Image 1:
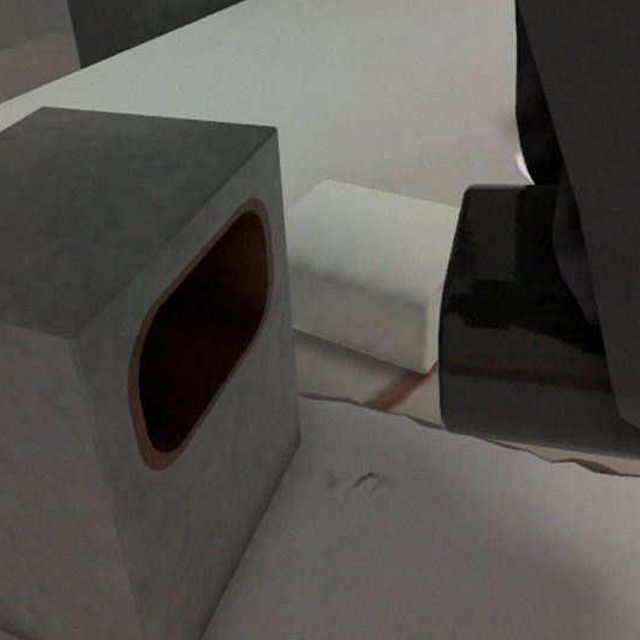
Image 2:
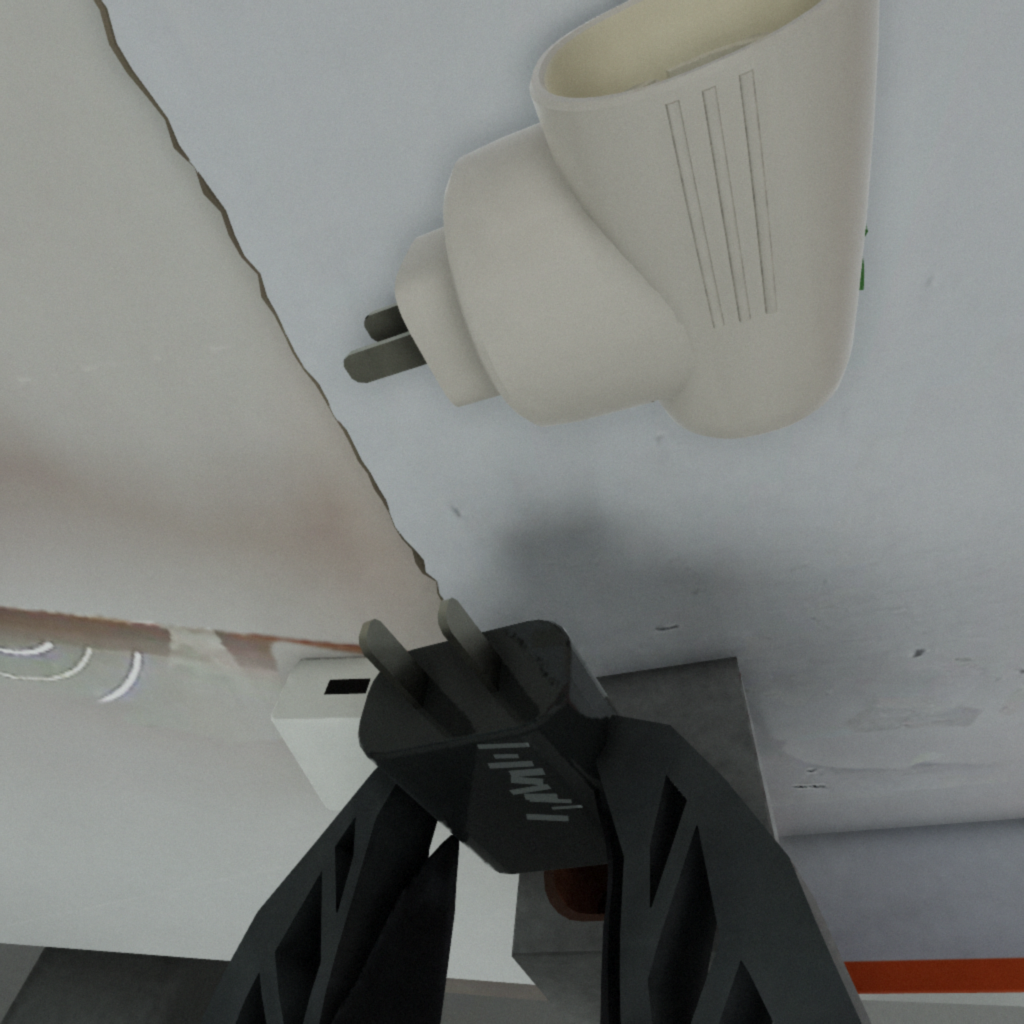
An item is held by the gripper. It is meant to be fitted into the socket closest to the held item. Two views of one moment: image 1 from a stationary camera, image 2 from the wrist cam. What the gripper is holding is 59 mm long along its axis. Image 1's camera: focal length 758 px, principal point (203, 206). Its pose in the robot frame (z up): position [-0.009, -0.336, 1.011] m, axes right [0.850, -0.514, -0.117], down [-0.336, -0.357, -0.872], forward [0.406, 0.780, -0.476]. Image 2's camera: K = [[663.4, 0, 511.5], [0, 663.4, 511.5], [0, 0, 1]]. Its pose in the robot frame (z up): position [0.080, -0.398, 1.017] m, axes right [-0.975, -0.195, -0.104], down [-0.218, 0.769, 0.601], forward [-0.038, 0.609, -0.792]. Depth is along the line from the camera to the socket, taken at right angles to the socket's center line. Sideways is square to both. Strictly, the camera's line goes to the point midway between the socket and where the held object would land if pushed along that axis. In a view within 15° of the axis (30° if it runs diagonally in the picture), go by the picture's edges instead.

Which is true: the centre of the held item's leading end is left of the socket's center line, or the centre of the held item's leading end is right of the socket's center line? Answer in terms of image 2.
Left
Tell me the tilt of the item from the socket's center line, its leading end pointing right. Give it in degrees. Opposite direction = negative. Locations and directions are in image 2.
6
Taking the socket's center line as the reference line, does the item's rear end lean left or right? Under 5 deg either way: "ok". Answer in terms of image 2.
Left
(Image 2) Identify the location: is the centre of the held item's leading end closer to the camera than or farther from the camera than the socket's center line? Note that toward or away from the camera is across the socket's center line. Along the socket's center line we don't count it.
Closer
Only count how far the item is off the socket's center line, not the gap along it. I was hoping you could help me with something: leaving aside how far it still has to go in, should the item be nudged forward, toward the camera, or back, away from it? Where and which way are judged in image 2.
back
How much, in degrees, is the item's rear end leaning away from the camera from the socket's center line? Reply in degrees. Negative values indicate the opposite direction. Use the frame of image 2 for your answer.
-1
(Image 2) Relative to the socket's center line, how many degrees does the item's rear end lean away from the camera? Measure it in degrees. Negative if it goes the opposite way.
-1
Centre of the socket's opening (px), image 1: (213, 323)
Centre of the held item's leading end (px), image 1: (455, 297)
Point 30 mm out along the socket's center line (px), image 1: (423, 370)
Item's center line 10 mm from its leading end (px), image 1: (541, 304)
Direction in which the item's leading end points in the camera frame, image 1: [-0.91, -0.03, 0.41]
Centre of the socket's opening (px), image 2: (639, 854)
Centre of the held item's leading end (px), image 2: (568, 813)
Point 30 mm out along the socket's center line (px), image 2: (602, 779)
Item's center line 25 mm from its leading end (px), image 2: (510, 745)
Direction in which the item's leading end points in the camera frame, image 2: [0.43, 0.71, 0.56]
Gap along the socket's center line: 32.4 mm
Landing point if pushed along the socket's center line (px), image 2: (613, 893)
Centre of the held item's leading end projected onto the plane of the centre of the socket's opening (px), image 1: (225, 256)
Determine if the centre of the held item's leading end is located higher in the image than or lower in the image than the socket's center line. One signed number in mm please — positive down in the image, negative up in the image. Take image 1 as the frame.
-9.8
